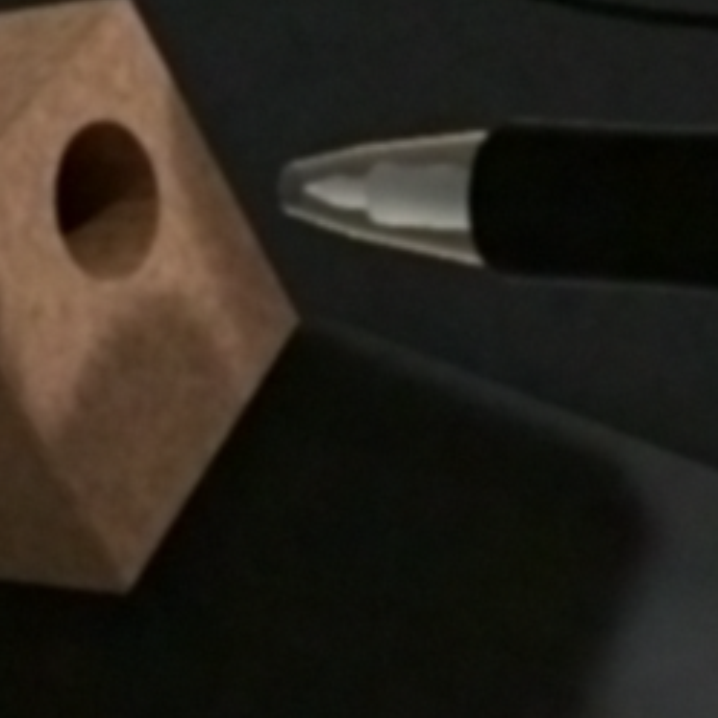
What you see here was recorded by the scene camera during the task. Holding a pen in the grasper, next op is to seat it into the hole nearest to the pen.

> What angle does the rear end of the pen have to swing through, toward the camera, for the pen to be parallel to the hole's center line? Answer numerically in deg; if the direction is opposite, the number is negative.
4
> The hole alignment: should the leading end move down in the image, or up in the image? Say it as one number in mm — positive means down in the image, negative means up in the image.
0.2
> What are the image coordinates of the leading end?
[290, 187]
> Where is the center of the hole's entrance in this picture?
[108, 201]
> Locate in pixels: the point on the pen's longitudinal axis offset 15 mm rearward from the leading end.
[473, 197]
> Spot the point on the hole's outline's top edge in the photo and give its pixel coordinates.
[103, 119]
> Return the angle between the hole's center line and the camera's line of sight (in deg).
50°
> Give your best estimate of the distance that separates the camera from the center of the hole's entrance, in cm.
16.2 cm
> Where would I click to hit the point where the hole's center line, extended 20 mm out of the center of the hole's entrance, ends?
[311, 189]
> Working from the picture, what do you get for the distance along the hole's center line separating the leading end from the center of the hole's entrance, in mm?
18.3 mm
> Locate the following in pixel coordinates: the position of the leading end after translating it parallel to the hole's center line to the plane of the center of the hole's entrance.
[105, 198]
